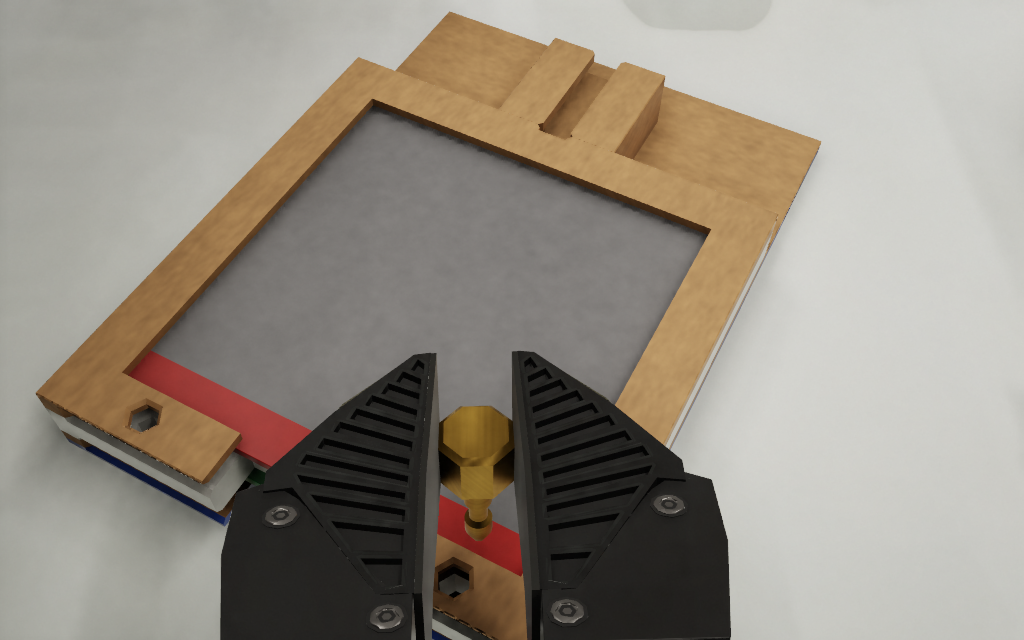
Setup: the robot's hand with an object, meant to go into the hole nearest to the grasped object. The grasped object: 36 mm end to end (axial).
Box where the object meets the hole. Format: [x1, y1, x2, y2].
[380, 430, 560, 610]
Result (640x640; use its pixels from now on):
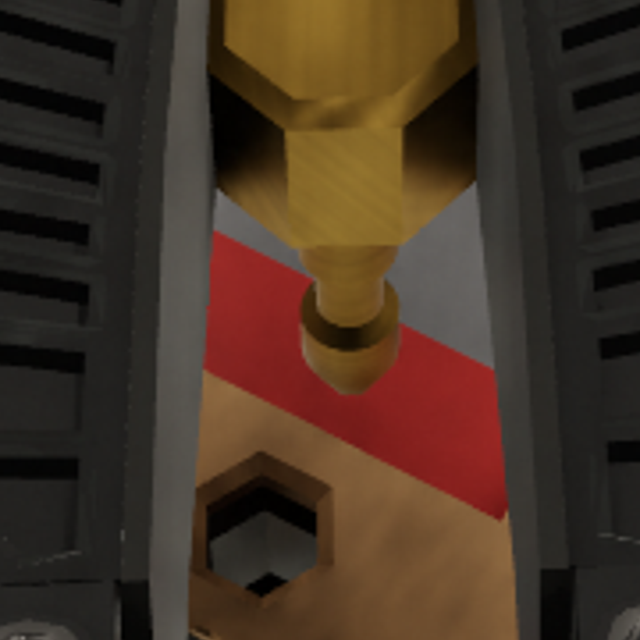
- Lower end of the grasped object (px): [351, 380]
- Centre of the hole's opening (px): [261, 528]
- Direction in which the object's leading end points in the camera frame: [-0.01, 0.71, 0.70]
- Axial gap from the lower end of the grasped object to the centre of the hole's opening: 8 mm
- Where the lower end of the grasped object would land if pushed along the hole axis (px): [353, 433]
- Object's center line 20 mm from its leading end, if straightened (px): [347, 235]
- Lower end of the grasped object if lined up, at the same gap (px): [256, 476]
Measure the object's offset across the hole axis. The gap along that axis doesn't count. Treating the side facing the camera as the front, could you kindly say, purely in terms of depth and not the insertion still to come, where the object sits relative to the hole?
Behind it
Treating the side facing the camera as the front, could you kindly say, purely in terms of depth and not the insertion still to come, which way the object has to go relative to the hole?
Toward the front
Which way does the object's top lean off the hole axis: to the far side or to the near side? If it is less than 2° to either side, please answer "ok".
Far side
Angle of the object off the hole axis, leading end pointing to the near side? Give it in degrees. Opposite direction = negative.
+9
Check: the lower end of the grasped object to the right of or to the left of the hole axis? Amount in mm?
6 mm right
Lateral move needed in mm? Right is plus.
-6 mm
